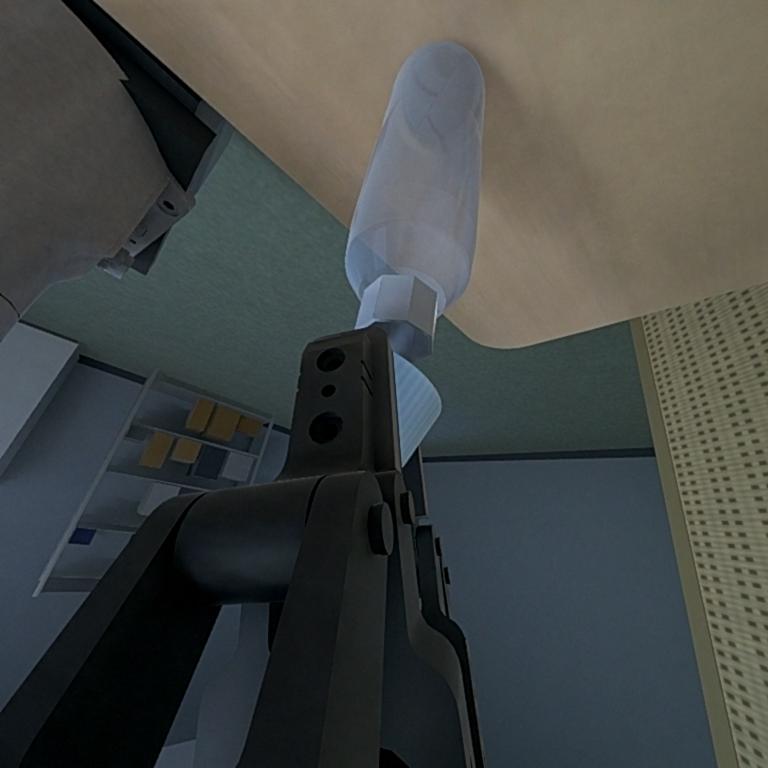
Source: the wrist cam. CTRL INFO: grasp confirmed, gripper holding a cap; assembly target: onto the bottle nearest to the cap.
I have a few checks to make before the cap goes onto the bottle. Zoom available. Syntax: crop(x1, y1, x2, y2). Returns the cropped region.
crop(280, 230, 510, 460)
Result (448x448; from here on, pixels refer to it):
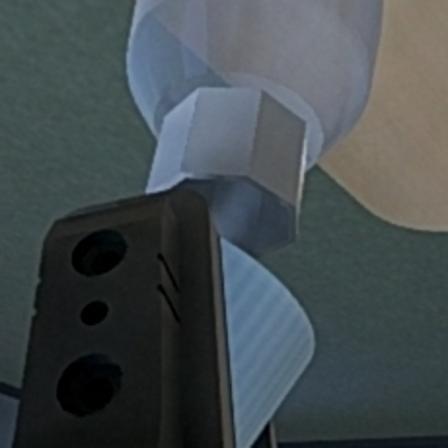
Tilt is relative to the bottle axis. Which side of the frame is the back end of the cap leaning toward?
Left
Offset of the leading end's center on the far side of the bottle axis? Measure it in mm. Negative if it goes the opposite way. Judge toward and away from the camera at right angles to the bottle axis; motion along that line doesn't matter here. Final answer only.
-6.4
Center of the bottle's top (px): (221, 220)
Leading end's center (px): (222, 293)
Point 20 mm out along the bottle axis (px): (203, 321)
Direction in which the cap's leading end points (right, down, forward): [0.56, -0.75, 0.35]
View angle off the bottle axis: 58 degrees
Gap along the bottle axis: 17.4 mm
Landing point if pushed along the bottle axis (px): (238, 202)
